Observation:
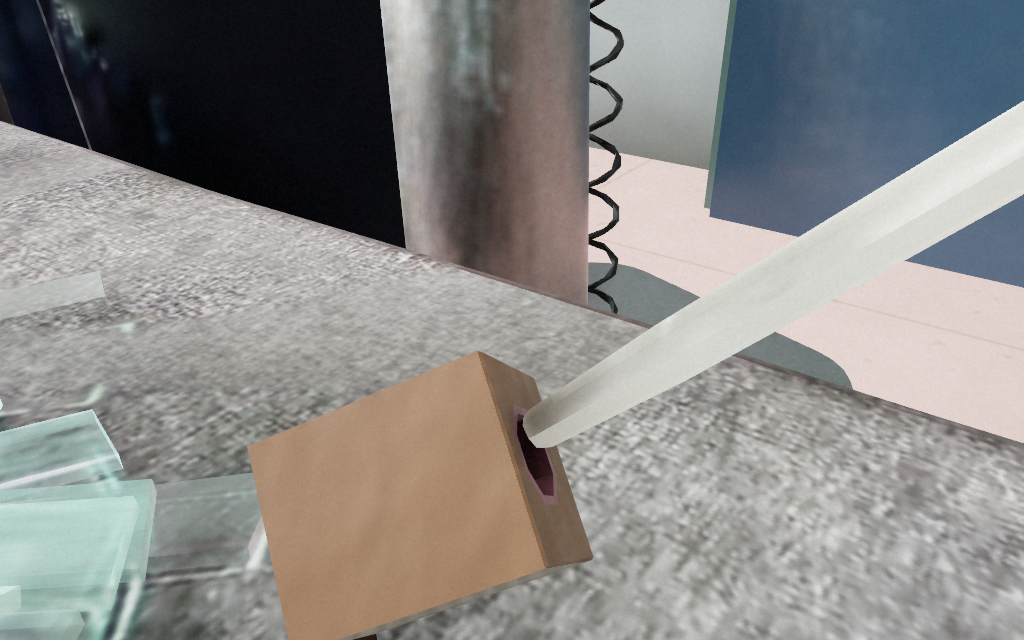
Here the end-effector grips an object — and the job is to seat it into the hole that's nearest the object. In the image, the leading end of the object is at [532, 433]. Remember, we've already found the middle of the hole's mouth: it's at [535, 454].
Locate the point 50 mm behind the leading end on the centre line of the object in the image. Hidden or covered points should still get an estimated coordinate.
[795, 279]

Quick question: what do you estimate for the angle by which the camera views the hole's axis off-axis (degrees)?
75°

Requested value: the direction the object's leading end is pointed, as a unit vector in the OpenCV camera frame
[-0.80, 0.51, 0.30]

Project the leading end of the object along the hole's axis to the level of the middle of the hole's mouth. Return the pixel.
[523, 436]

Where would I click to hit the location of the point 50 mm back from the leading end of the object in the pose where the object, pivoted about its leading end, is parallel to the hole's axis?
[817, 323]

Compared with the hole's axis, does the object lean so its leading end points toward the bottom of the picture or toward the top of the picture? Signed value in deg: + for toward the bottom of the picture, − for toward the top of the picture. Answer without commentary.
+9

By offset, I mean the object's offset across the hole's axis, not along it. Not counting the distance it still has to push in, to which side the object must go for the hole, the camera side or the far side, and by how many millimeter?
To the far side, 3.2 mm.

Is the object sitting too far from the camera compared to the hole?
No

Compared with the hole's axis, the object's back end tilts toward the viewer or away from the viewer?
toward

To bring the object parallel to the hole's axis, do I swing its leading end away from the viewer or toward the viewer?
toward
